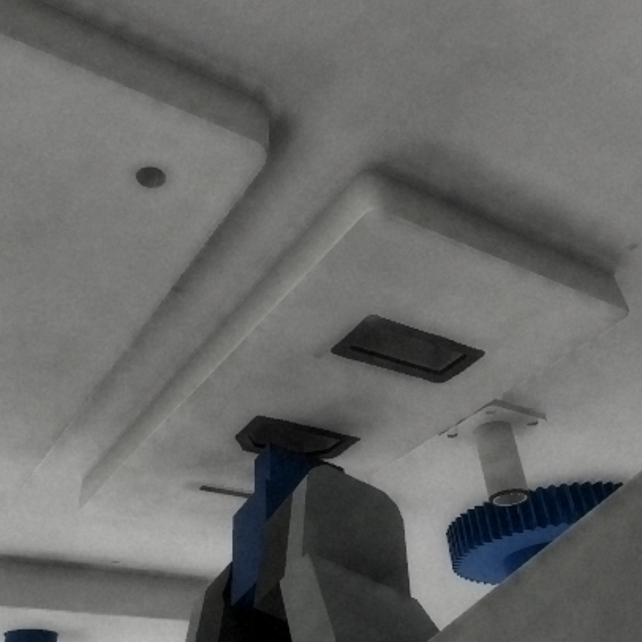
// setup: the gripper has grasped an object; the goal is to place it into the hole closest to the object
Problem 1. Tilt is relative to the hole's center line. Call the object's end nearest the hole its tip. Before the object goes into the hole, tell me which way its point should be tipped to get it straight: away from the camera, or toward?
Toward
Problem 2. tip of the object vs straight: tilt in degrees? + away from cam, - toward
+15.5°
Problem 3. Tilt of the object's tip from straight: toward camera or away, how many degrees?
Away, 15.5°
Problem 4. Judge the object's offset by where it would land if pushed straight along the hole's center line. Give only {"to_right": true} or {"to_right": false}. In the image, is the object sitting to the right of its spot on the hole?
{"to_right": true}
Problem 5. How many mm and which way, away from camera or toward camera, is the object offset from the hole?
3 mm away from the camera.
